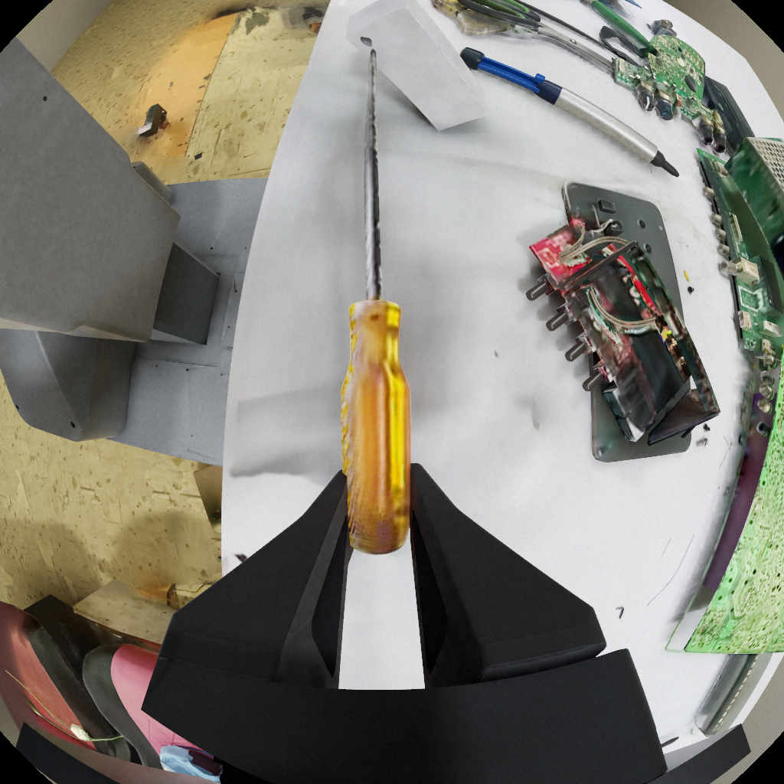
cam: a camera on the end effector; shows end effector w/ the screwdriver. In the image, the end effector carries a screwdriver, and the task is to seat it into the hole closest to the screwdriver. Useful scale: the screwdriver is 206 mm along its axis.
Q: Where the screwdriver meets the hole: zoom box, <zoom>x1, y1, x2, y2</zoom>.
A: <zoom>320, 30, 420, 130</zoom>
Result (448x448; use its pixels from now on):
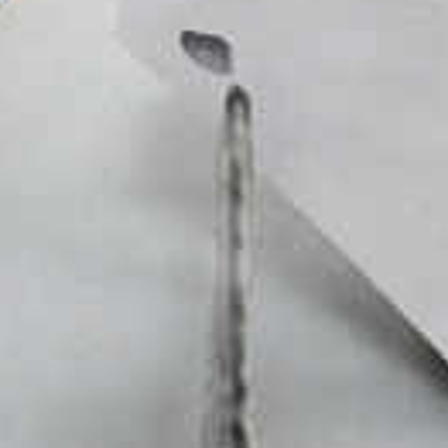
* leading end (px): (238, 89)
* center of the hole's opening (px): (209, 51)
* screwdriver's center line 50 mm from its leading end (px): (229, 404)
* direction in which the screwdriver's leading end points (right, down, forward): [-0.01, -1.00, -0.03]
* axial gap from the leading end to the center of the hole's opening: 8.7 mm
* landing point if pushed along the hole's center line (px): (241, 50)
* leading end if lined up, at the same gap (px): (205, 90)
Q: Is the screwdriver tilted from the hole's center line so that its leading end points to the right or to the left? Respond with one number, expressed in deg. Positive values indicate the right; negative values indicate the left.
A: -1
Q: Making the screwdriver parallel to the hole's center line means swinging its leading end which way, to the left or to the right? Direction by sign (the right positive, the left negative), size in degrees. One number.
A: 1
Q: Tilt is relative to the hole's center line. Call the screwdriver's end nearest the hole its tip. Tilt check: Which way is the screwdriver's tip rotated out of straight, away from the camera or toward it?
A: The tip is rotated 3° toward the camera.
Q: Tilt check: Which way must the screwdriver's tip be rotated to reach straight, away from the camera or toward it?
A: The tip must be rotated 3° away from the camera.
